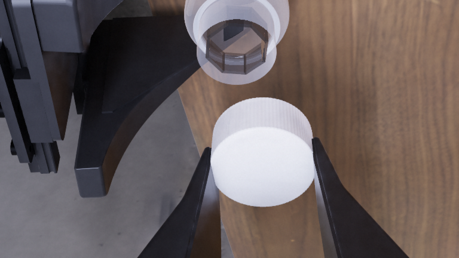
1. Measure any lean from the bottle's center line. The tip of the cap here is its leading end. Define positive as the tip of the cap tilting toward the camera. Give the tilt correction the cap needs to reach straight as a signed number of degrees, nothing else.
7
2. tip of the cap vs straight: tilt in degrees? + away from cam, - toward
+7°
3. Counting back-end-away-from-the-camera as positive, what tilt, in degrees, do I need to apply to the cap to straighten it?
7 degrees
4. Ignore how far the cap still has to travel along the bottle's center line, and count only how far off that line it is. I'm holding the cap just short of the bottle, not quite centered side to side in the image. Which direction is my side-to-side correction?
Leftward.
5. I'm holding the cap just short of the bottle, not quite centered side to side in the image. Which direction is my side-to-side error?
Rightward.
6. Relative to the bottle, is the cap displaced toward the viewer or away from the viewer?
Away from the viewer
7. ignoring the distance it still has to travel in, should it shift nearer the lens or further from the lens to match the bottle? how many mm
nearer the lens, 15 mm
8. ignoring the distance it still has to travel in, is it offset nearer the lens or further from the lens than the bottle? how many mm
further from the lens, 15 mm
